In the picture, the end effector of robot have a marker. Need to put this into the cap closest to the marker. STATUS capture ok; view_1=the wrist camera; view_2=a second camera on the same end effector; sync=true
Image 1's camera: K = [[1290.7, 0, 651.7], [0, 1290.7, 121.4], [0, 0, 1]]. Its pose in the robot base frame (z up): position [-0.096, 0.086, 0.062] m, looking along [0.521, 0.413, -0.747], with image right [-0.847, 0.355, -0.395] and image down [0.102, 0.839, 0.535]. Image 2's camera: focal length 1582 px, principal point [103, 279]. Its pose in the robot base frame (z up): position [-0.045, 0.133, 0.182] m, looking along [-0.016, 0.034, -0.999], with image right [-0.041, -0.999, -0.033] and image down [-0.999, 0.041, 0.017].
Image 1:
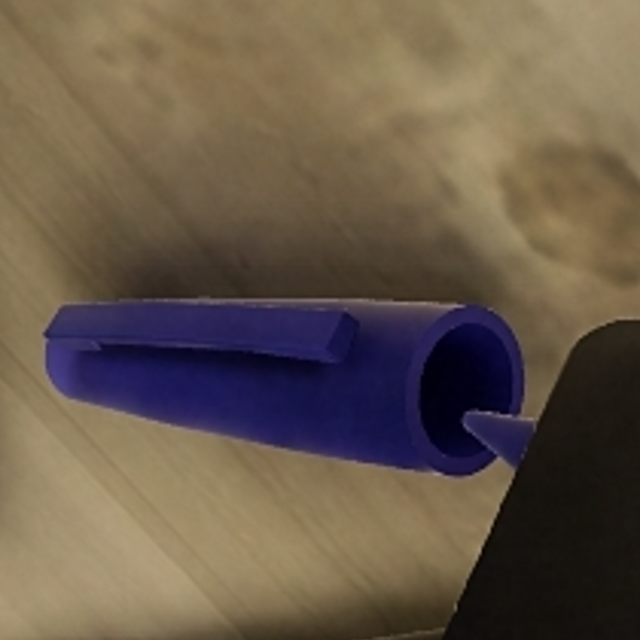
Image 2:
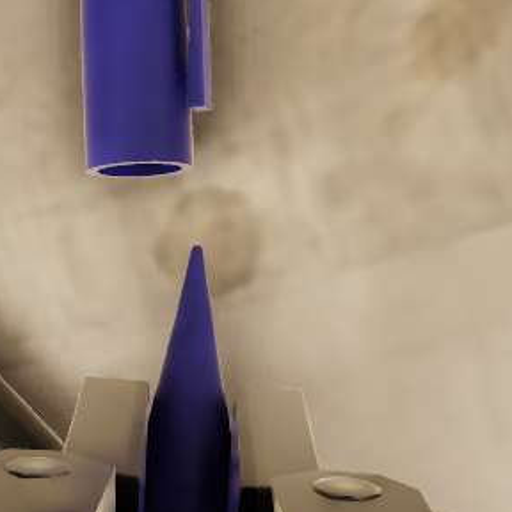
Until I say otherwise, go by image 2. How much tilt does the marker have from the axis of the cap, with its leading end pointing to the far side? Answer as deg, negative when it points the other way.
11

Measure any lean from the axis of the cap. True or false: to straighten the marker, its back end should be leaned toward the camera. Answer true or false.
false

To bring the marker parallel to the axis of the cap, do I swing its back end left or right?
Right

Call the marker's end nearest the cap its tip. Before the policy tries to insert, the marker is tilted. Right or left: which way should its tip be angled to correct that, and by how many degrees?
Left, 5 degrees
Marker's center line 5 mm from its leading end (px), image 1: [522, 443]
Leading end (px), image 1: [467, 418]
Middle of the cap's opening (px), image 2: [139, 170]
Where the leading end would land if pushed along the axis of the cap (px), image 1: [362, 405]
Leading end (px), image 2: [197, 246]
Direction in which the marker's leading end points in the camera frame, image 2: [0.06, -0.96, 0.27]

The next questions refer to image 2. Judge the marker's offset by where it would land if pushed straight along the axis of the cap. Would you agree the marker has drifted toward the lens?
Yes
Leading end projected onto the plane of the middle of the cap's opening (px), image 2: [193, 156]

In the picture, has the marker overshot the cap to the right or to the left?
It has overshot to the right.

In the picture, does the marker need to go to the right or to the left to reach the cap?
It needs to go to the left.
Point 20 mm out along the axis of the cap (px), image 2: [147, 353]
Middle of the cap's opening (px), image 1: [468, 390]
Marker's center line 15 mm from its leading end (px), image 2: [190, 388]
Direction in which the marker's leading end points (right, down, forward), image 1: [-0.73, -0.13, 0.67]
